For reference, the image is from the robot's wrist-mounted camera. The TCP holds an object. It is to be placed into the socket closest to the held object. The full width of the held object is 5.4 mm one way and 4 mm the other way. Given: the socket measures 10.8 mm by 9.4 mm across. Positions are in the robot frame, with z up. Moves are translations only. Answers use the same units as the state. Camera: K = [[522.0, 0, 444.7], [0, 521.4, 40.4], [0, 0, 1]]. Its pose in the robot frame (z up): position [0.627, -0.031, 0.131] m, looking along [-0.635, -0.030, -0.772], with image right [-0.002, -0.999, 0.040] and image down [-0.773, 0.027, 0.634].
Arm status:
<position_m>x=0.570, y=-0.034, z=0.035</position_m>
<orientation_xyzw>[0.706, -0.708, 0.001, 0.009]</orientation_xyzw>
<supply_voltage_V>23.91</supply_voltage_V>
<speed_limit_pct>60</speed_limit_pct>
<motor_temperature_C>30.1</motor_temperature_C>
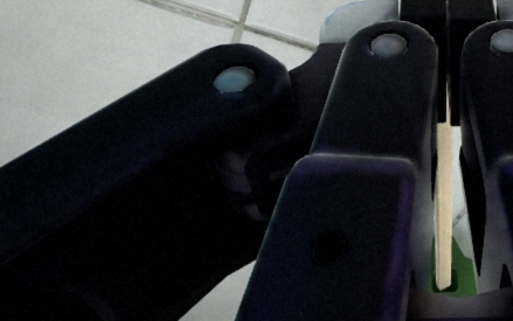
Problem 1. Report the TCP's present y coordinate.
-0.034
